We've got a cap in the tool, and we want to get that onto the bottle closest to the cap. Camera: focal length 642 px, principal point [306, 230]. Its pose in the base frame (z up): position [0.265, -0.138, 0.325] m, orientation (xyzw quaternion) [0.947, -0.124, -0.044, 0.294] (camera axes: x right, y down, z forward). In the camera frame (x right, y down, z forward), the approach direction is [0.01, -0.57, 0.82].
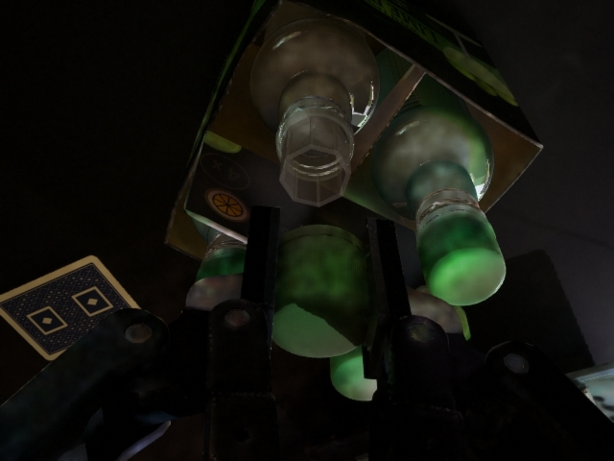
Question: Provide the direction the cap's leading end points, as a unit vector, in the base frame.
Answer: [0.06, 0.17, -0.98]
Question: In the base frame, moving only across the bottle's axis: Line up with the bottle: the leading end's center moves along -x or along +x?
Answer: +x
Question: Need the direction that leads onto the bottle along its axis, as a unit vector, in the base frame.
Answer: [0.00, 0.00, -1.00]
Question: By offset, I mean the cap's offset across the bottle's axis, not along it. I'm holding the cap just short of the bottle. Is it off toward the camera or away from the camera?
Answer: It's off away from the camera.
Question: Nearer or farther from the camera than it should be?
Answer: farther
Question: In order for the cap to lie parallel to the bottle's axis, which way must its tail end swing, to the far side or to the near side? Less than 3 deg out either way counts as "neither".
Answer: near side
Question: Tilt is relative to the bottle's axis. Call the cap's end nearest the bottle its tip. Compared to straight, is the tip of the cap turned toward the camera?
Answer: Yes
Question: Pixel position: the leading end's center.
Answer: [318, 258]
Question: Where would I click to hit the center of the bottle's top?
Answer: [315, 176]
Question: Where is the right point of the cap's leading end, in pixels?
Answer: [367, 258]
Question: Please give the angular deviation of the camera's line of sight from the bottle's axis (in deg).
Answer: 30 deg
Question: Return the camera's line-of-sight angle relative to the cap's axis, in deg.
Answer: 47 deg
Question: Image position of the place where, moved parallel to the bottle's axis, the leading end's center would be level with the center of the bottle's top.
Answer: [318, 203]
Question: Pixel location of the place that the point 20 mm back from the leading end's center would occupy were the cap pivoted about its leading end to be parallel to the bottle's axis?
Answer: [319, 309]
